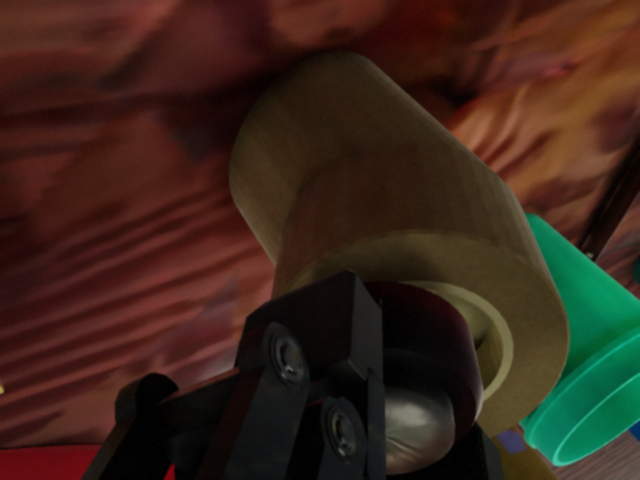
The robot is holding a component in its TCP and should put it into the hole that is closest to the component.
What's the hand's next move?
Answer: Swing the component's back end 4 deg to the right and 5 deg toward the viewer, pivoting on its leading end. Move the component 5.0 mm to the right and 9.1 mm away from the viewer. Then push it straight in.

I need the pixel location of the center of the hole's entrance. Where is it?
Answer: (414, 358)

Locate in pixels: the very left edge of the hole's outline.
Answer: (327, 363)

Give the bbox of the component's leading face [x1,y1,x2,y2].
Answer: [296, 280, 472, 400]

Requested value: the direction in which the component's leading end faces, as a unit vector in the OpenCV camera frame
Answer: [0.10, -0.62, 0.77]

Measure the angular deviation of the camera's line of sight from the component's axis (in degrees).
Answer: 48

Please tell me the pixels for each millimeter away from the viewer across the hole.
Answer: 4.1

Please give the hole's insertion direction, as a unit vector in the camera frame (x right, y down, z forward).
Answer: [0.04, -0.55, 0.83]

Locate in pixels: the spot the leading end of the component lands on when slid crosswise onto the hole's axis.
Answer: (417, 383)
